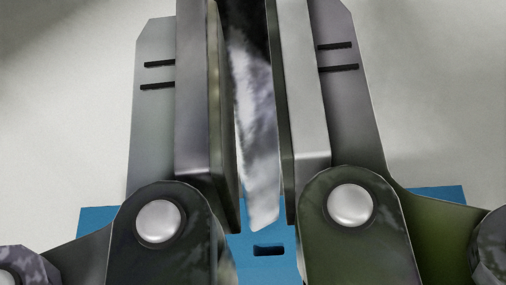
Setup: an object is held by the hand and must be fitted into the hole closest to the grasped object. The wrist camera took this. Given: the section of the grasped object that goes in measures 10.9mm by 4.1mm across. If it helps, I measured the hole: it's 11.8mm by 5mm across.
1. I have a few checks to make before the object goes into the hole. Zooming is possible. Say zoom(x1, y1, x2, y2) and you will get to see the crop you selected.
zoom(210, 160, 330, 280)
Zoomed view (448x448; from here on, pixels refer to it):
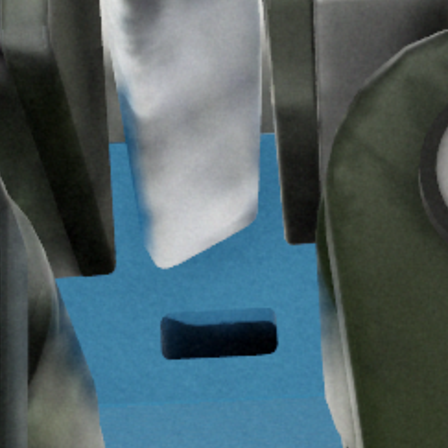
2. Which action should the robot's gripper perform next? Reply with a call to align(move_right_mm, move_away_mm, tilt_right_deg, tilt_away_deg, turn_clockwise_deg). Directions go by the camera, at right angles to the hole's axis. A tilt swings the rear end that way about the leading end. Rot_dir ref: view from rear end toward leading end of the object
align(0.1, 0.4, -1, -1, 27)
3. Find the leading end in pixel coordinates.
(200, 230)
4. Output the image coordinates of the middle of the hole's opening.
(218, 333)
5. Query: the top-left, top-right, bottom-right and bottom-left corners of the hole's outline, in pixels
(160, 313), (275, 307), (278, 354), (161, 360)
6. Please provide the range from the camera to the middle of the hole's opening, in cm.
18.9 cm
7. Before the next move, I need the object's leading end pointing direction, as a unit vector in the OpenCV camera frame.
[0.07, 0.54, 0.84]
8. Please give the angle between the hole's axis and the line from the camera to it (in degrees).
20
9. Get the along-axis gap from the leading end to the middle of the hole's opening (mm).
28.1
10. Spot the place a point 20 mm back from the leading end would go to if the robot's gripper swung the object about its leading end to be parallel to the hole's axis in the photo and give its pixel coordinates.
(184, 132)
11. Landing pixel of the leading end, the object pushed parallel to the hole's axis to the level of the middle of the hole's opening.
(218, 337)
